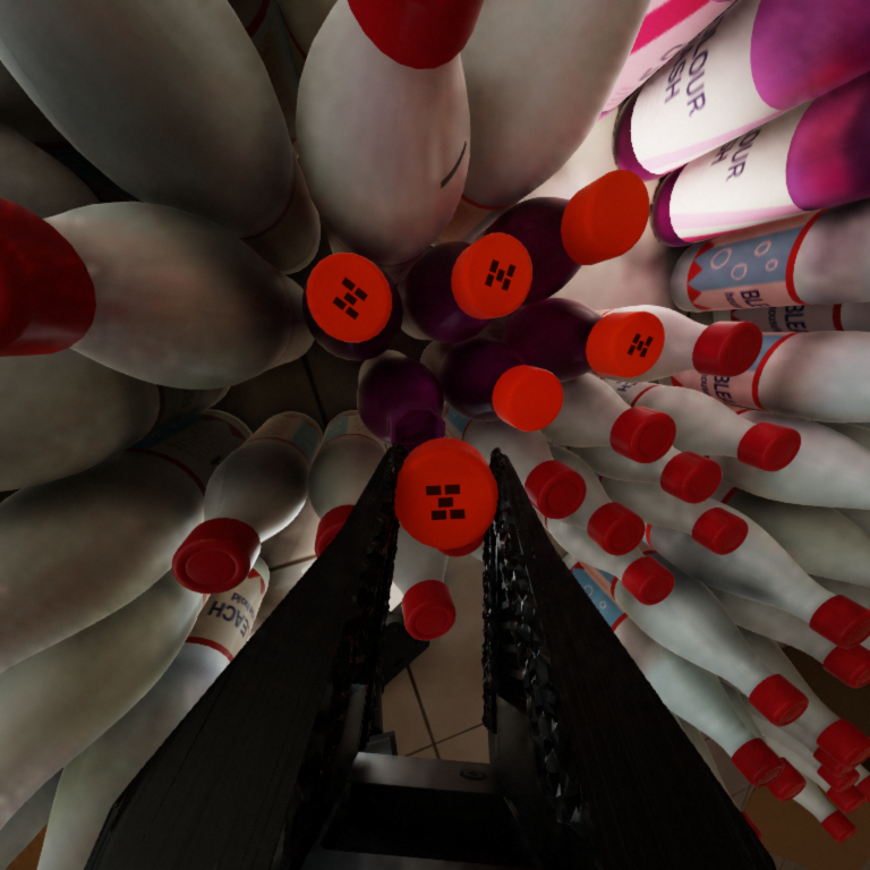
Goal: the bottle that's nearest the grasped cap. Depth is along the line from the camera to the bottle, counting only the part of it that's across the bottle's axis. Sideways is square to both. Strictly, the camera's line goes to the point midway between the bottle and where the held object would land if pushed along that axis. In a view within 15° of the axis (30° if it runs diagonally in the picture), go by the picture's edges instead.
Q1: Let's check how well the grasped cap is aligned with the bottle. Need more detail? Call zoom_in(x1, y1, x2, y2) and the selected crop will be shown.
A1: zoom_in(350, 350, 550, 550)
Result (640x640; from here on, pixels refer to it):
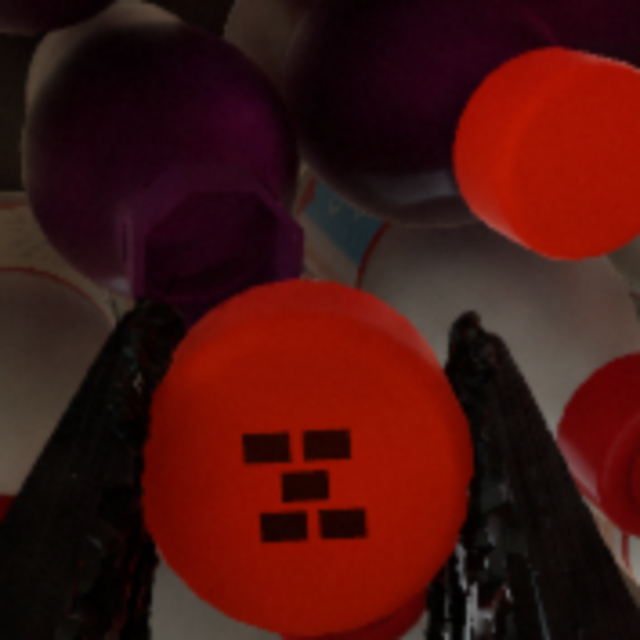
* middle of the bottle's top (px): (219, 265)
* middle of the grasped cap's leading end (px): (303, 426)
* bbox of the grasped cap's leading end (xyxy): [154, 279, 454, 567]
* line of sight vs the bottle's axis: 21°
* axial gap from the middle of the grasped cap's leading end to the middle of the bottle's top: 38 mm
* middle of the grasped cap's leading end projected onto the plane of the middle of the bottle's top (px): (232, 298)
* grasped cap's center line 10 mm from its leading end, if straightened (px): (331, 477)
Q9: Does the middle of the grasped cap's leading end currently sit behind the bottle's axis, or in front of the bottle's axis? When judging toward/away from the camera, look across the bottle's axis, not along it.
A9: behind
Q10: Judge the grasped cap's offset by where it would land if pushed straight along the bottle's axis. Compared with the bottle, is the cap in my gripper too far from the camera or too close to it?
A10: It's too far from the camera.
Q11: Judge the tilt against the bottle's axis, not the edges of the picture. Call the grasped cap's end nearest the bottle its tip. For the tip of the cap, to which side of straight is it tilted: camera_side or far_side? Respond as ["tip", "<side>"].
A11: ["tip", "far_side"]
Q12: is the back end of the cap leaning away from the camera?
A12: no
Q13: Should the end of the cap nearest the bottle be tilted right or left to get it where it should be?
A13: left
